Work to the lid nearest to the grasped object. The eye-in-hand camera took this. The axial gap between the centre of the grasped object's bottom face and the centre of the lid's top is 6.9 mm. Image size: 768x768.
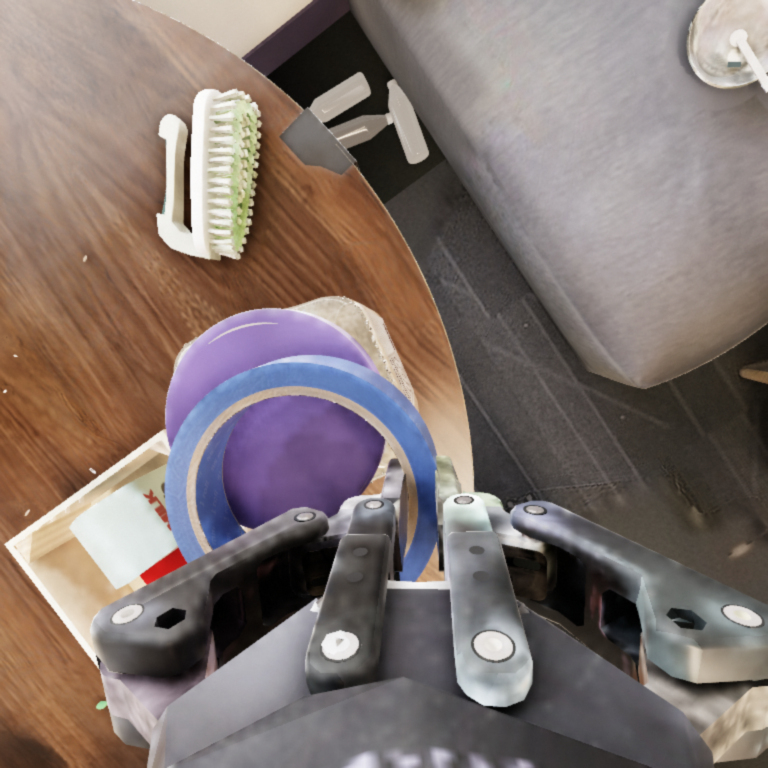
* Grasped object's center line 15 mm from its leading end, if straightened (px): (306, 490)
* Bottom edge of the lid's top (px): (275, 534)
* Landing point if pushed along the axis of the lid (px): (318, 473)

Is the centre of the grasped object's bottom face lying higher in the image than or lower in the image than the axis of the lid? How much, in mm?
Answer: 21 mm lower

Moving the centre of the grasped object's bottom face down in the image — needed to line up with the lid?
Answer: No
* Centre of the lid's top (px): (273, 423)

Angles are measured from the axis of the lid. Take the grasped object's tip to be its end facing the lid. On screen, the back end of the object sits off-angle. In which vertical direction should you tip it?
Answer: Up
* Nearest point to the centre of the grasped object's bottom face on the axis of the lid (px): (267, 426)
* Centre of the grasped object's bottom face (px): (315, 478)

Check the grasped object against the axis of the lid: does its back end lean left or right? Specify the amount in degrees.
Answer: 1° left

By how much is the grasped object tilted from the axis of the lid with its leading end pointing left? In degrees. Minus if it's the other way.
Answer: -1
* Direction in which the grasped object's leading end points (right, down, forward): [0.09, -0.16, 0.98]
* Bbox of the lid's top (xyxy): [163, 308, 385, 533]
